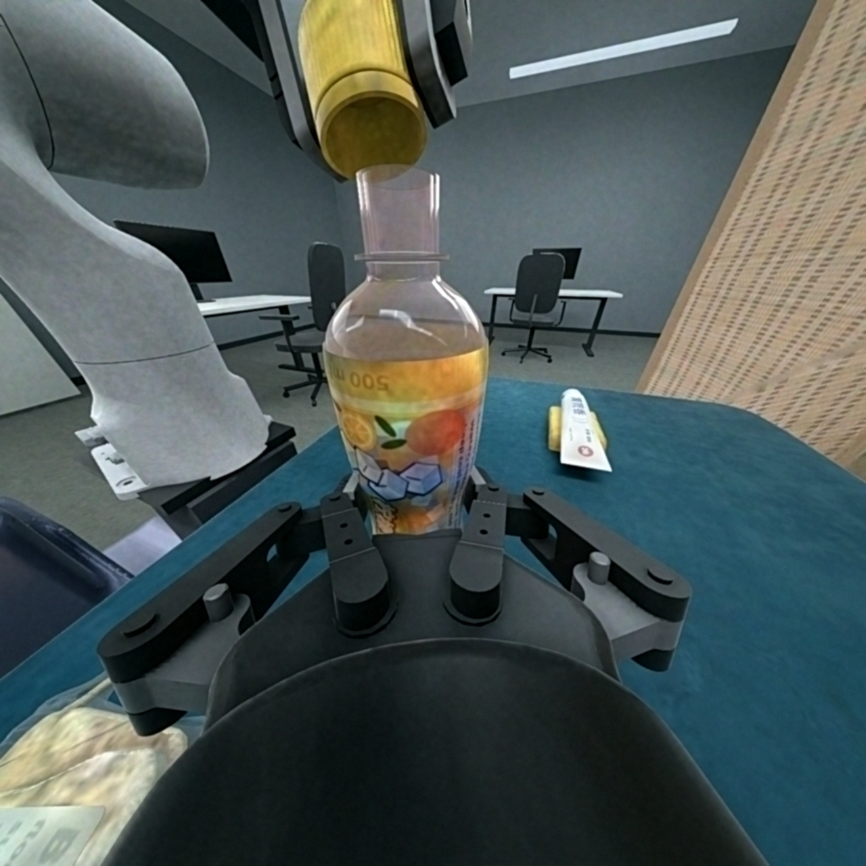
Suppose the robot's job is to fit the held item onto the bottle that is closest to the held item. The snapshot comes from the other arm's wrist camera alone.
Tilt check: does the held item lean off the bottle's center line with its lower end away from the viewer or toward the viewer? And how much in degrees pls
Toward, 17°

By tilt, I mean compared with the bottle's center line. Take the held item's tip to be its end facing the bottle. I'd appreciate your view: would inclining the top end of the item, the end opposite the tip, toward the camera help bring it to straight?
Yes

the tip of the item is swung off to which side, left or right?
right

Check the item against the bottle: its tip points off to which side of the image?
Right
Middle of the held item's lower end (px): (375, 145)
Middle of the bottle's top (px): (398, 178)
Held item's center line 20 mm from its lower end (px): (356, 51)
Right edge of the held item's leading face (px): (426, 138)
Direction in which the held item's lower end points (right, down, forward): [0.19, 0.94, 0.28]
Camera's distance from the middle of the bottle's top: 11.0 cm
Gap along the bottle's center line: 6.7 mm
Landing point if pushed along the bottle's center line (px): (378, 177)
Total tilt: 19°
